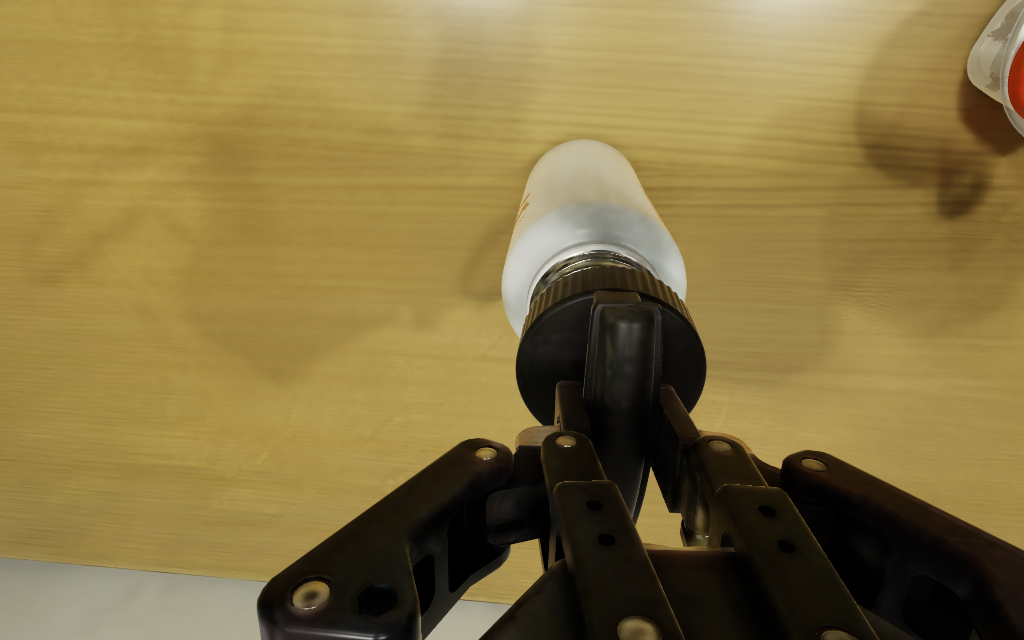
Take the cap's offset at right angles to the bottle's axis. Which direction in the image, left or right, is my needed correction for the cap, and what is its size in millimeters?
Left, 2.6 mm
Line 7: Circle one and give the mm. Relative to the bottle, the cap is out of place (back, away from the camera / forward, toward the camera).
Forward, toward the camera, 2.9 mm
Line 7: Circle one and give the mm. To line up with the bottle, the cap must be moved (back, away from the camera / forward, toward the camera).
Back, away from the camera, 2.9 mm
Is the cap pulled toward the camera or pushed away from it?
pulled
